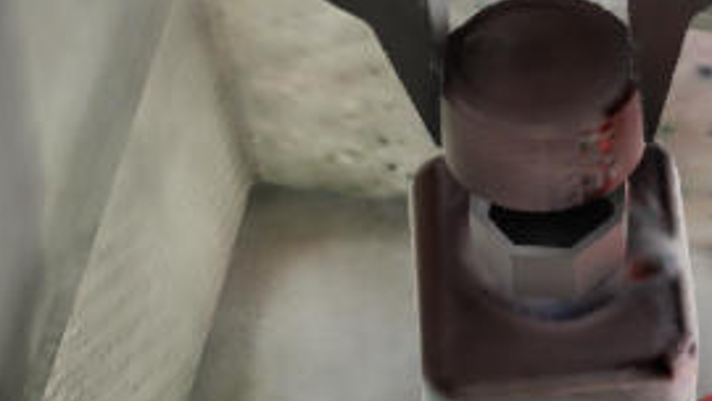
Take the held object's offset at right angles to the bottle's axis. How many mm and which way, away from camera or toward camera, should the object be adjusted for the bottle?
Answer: 2.2 mm toward the camera.

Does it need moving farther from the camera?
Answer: No.

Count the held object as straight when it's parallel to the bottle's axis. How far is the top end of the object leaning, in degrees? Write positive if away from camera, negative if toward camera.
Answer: +14°

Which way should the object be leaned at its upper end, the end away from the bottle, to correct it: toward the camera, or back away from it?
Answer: Toward the camera
